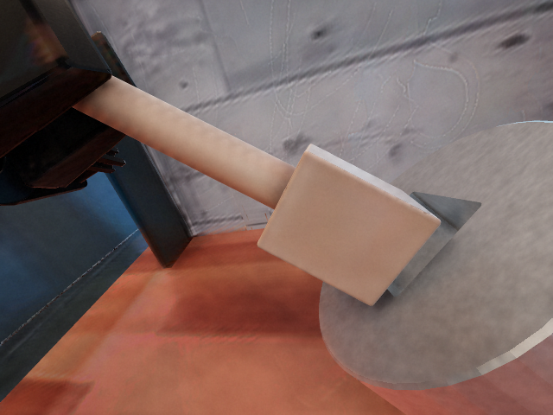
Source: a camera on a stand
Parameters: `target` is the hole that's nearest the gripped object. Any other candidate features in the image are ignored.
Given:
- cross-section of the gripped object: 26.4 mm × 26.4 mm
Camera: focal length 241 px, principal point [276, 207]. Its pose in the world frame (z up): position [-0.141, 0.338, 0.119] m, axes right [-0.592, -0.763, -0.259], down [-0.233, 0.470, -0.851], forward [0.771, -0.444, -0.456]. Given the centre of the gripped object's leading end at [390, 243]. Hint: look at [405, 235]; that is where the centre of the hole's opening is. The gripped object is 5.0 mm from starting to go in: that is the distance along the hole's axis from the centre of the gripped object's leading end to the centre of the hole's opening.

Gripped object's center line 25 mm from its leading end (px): [310, 201]
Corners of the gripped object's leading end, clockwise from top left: [403, 191], [444, 222], [372, 308], [357, 255]
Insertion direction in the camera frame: [0.79, 0.60, 0.08]
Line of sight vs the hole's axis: 60°
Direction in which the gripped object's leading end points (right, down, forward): [0.89, 0.46, -0.01]
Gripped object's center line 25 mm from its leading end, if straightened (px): [320, 188]
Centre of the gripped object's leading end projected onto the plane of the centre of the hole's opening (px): [403, 253]
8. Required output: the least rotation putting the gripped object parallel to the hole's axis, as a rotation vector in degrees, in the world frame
[7, -8, -1]
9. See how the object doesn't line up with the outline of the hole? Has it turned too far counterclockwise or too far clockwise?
clockwise
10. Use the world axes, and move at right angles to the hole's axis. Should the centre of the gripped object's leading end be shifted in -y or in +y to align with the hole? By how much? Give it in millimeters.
7 mm -y
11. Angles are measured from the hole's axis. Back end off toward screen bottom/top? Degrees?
Toward screen bottom, 11°
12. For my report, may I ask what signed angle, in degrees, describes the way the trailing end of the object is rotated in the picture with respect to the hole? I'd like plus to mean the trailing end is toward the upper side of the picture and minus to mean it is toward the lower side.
-11°
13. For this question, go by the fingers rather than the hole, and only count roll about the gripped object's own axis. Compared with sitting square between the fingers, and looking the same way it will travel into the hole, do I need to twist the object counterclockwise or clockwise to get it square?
counterclockwise
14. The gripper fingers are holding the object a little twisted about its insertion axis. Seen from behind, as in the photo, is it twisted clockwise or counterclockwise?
Clockwise
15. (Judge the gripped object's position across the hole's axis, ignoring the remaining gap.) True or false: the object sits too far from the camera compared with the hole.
False
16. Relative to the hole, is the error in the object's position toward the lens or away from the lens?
Toward the lens
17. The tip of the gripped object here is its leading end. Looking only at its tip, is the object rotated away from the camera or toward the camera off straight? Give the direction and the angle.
Toward the camera, 3°
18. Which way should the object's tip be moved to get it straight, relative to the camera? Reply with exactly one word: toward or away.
away
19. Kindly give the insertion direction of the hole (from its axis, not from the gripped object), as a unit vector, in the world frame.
[-0.55, -0.36, -0.76]
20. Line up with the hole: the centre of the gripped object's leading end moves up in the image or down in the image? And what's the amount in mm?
5 mm up
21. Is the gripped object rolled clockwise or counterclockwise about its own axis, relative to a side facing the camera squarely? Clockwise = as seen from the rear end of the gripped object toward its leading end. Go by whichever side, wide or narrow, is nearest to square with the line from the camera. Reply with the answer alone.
Clockwise
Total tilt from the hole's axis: 11°
